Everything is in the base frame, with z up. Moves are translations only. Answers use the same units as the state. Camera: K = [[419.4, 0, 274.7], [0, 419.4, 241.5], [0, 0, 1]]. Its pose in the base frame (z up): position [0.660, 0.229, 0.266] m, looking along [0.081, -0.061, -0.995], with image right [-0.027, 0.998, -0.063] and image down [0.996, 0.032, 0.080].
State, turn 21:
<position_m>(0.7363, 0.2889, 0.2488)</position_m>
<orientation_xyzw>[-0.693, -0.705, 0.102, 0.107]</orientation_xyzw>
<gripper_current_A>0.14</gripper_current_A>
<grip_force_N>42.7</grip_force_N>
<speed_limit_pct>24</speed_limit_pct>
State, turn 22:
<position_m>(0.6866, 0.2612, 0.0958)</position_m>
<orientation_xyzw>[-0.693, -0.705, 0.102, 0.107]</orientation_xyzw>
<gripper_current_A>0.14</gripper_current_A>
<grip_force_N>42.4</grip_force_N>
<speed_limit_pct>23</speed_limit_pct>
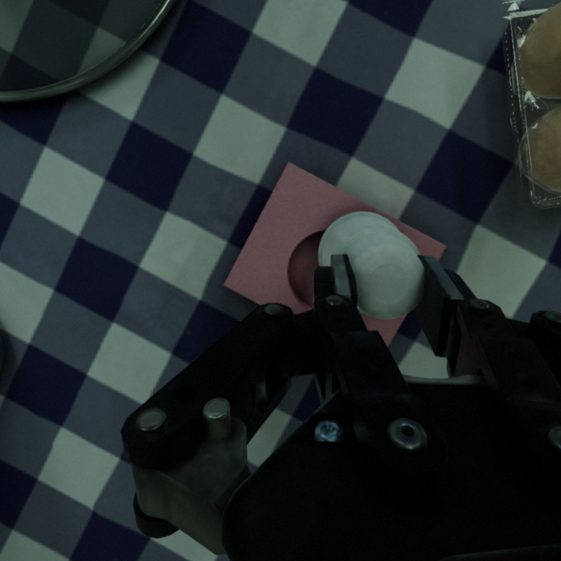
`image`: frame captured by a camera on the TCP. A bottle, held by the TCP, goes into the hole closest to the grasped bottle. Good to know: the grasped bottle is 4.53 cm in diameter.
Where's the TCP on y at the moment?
0.2612 m

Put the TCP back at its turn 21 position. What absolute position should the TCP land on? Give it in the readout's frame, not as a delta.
(0.7363, 0.2889, 0.2488)

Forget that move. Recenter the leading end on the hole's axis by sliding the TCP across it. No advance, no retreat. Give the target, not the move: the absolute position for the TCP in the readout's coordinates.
(0.6977, 0.2460, 0.0958)

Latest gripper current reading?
0.14 A

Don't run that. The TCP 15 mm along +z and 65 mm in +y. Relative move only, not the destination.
(0.0000, 0.0650, 0.0150)
